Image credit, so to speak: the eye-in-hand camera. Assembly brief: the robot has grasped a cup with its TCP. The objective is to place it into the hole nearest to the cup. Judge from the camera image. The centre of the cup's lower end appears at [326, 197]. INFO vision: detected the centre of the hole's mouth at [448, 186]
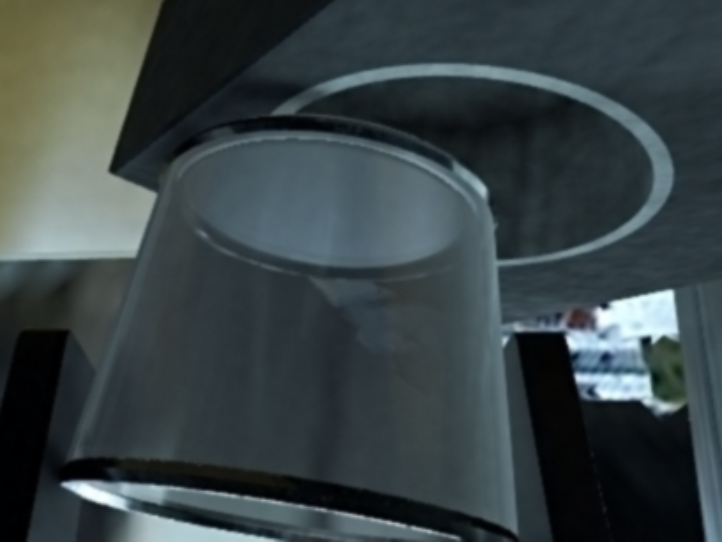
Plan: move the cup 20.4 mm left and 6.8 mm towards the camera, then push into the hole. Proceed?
Not yet. That move goes the wrong way. Move the cup 20.4 mm right and 6.8 mm towards the camera. Then guide it straight in.
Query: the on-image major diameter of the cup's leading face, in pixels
322 px
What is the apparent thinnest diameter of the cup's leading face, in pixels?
148 px
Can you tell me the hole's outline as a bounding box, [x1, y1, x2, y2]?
[266, 75, 654, 260]
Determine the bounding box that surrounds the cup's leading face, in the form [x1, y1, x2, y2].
[170, 107, 489, 261]
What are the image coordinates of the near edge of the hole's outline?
[475, 76]
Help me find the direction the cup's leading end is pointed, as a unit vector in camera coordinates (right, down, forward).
[0.14, -0.83, 0.54]
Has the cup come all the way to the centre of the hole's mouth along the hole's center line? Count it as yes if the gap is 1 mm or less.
Yes
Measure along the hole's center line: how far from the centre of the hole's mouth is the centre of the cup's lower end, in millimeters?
0.9 mm
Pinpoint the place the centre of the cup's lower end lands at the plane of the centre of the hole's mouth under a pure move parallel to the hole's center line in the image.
[326, 192]
